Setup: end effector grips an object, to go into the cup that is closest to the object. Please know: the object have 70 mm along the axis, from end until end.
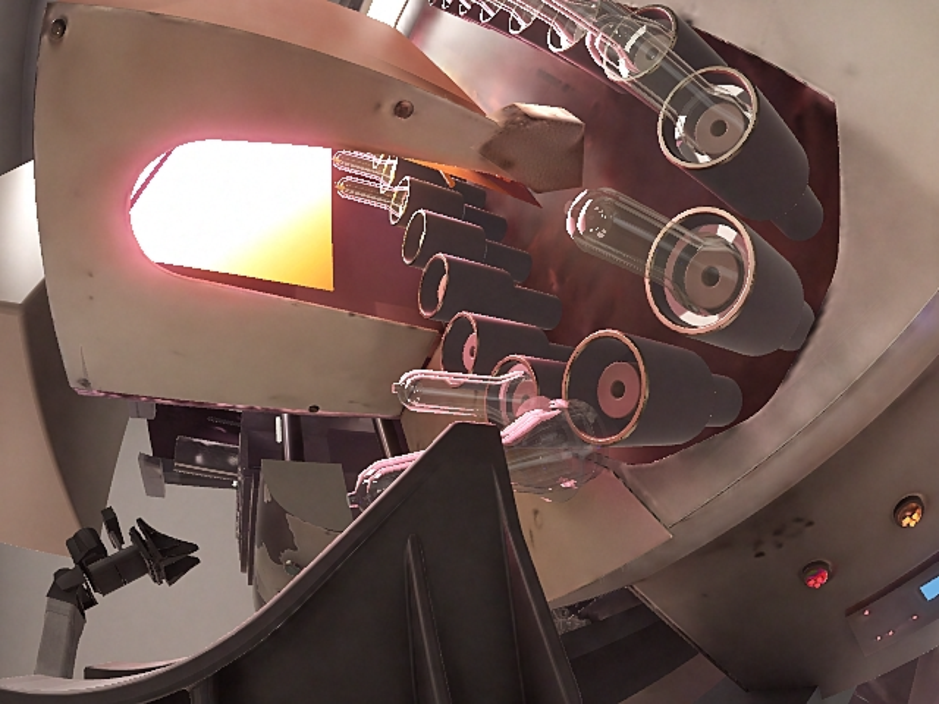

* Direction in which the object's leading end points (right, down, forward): [0.87, -0.11, 0.49]
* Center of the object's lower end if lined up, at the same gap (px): [573, 384]
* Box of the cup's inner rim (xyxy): [565, 337, 640, 438]
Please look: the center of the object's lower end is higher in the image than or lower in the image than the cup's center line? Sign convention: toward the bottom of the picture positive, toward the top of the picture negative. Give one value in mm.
17
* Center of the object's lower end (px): [578, 440]
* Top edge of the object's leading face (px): [574, 399]
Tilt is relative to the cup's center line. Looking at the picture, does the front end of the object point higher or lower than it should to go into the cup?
higher
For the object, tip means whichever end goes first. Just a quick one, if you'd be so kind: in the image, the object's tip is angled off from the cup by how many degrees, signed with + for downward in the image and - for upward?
-14°
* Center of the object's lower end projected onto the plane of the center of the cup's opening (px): [606, 440]
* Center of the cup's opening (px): [600, 387]
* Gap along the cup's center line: 13 mm
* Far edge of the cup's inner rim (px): [565, 387]
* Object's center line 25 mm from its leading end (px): [511, 460]
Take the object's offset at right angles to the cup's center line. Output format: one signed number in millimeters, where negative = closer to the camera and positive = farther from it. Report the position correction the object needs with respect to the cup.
4
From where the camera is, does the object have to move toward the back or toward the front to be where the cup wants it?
back
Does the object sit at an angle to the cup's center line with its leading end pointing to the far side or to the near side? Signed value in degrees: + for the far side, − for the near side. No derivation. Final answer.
-1
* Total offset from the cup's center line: 17 mm
